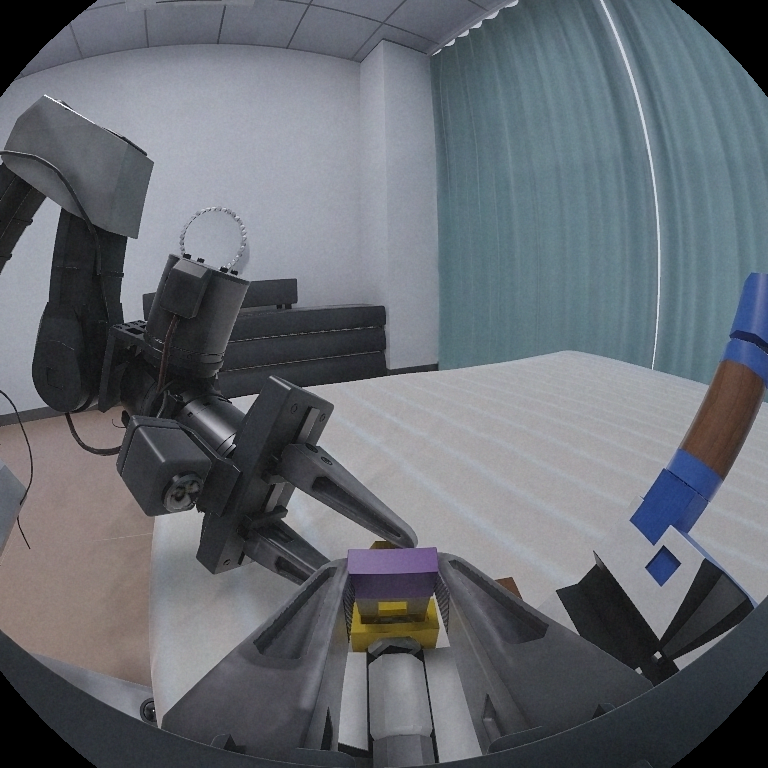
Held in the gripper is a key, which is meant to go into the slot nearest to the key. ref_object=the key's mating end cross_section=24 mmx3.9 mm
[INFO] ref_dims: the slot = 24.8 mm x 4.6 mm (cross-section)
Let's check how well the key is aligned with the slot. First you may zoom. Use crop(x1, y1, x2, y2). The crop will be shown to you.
crop(340, 500, 500, 660)
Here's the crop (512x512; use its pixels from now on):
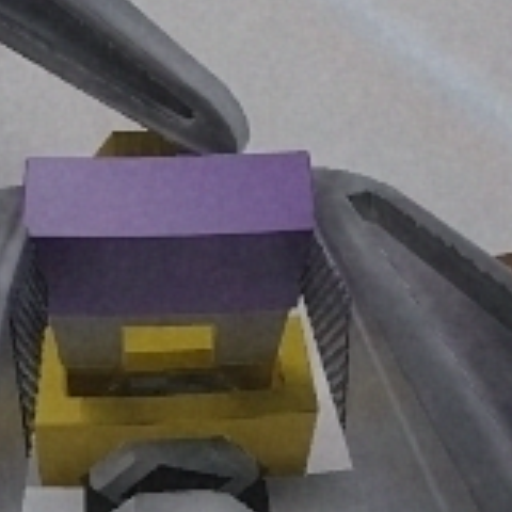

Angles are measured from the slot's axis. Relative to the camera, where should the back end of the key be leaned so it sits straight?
Away from the camera

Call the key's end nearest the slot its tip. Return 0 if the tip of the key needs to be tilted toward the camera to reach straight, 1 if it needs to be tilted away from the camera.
0

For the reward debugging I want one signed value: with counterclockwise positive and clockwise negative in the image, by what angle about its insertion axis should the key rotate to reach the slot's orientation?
2°

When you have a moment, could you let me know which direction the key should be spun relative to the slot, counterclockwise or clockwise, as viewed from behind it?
Counterclockwise

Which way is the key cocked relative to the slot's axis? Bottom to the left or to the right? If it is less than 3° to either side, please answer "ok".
ok

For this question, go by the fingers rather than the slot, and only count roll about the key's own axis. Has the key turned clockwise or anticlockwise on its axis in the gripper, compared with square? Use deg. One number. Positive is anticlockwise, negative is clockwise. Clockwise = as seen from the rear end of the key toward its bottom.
-2
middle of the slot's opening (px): (172, 372)
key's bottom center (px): (168, 359)
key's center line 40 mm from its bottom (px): (168, 208)
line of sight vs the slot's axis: 34°
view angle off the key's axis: 19°
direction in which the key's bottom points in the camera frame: [0.02, 0.86, 0.52]
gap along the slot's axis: 2.4 mm
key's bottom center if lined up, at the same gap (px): (172, 361)
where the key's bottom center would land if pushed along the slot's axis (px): (168, 370)
